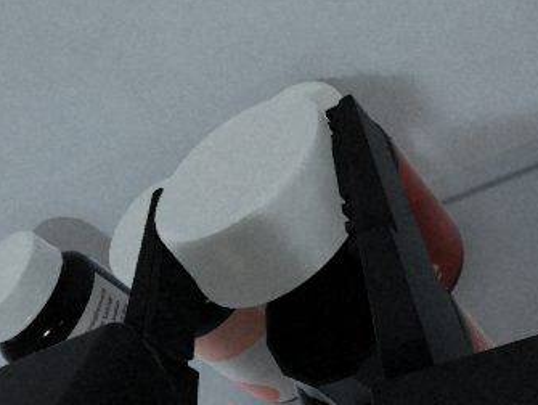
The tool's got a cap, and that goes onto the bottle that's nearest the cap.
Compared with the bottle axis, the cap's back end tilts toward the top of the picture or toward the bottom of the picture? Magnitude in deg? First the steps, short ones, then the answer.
Leading end at (278, 217)
10 mm back along its center line: (255, 187)
If it were straight, that would be at (255, 194)
The difference has a component of 5.3 px toward the top of the picture
At about 4.34 px/mm, that's 5.3 / 4.34 = 1.2 mm
Its back end leans asin(1.2 / 10) = 7° that way, so its leading end points toward the bottom of the picture
So: Up, 7°
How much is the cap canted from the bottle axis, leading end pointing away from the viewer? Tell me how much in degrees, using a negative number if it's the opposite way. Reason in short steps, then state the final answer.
If it were straight, the cap would be seen about 47° from end-on
It's seen about 58° from end-on
Its back end leans 58 - 47 = 11° away from the viewer, so its leading end points toward the viewer
So: -11
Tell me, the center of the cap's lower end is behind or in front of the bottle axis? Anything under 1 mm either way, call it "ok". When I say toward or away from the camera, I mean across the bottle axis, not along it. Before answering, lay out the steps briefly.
Leading end at (278, 217), bottle at (324, 304)
Gap along the axis ≈ 42.7 mm
Pushed straight on, it lands at (362, 299)
Its miss has a component of 27.2 px toward the viewer
Scale that way ≈ 3.07 px/mm
Offset = 27.2 / 3.07 = 8.9 mm
So: In front
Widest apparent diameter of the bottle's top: 154 px
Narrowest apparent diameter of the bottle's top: 120 px
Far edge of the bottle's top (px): (285, 265)
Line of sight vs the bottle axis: 39°
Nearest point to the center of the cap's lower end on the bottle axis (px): (239, 226)
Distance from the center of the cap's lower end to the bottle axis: 11.9 mm
